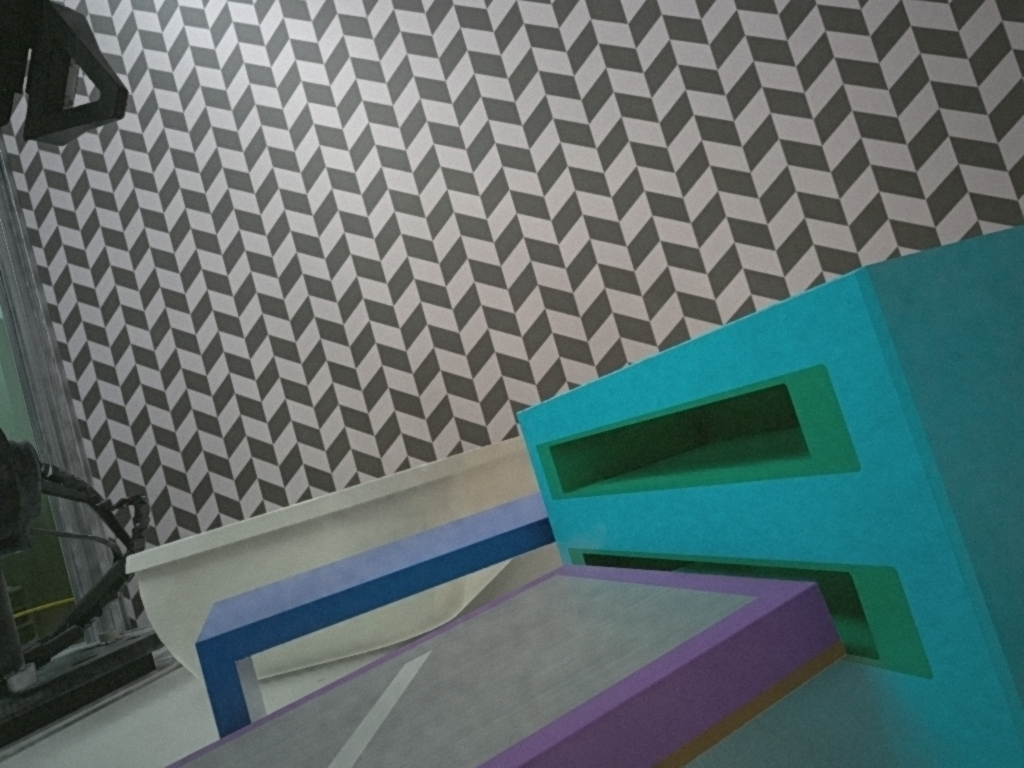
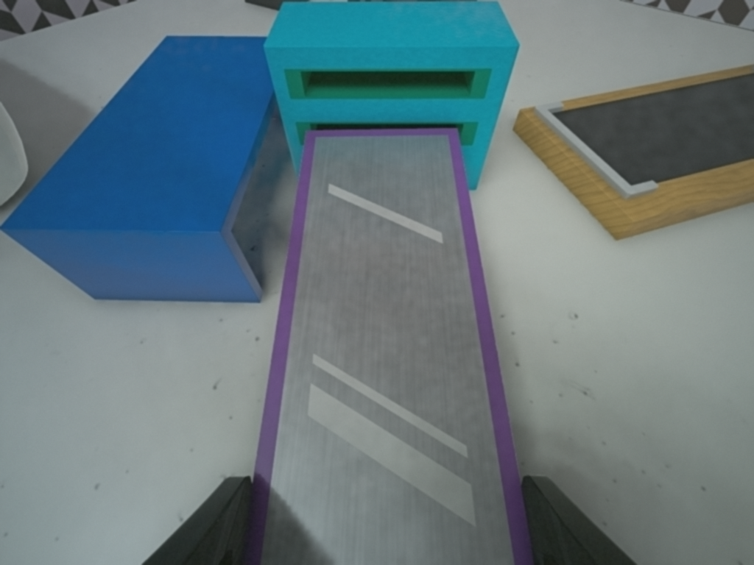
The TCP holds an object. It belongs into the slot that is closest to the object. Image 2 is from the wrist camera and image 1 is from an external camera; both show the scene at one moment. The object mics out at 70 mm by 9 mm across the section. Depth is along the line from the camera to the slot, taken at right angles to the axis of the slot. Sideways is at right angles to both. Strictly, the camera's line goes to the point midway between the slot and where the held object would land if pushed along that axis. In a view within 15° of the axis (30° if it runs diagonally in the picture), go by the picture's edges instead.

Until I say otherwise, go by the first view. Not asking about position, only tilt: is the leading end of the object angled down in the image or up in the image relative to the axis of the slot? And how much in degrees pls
4.9° up
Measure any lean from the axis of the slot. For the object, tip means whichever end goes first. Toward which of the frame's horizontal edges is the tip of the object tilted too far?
Toward the top edge
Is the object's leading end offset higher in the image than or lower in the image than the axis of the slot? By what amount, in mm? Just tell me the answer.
0.5 mm higher
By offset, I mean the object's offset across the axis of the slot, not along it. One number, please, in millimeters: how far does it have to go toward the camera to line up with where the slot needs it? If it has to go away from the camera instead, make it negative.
+2.2 mm
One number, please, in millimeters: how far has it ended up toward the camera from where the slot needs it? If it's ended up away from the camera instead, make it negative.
-2.2 mm
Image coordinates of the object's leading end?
(669, 596)
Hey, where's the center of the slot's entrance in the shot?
(688, 591)
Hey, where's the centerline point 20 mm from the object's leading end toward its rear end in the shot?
(565, 655)
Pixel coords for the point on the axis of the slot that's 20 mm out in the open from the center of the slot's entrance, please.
(580, 639)
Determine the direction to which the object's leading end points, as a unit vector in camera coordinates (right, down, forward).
[0.86, -0.32, 0.40]
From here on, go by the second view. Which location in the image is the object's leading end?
(381, 137)
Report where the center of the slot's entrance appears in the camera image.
(386, 134)
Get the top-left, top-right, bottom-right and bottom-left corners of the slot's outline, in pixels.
(309, 123), (463, 123), (459, 143), (313, 143)
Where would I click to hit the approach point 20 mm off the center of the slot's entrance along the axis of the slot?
(386, 160)
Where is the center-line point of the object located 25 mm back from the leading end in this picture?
(382, 175)
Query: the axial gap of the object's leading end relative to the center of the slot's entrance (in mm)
2.3
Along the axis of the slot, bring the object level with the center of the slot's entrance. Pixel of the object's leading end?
(381, 134)
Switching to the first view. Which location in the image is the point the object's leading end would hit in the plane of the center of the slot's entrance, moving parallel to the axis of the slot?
(680, 591)
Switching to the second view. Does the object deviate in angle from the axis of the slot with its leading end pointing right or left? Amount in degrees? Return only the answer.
0.7° left
